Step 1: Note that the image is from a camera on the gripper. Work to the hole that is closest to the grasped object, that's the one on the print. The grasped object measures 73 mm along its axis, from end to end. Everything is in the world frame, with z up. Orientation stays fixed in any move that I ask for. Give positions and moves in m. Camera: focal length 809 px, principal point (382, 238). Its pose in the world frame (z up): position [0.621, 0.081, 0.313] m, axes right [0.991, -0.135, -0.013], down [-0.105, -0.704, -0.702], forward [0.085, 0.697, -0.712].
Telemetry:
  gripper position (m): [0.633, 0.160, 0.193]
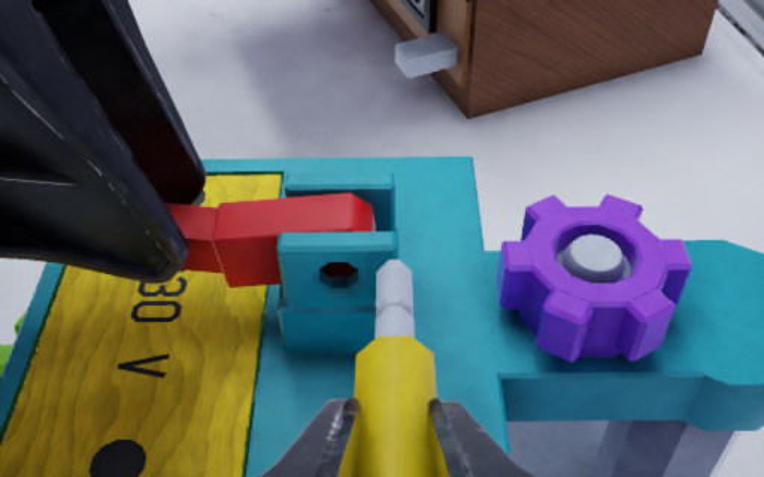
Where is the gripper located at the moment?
[0.633, 0.160, 0.193]
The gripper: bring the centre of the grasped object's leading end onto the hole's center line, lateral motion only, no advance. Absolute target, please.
[0.620, 0.162, 0.185]
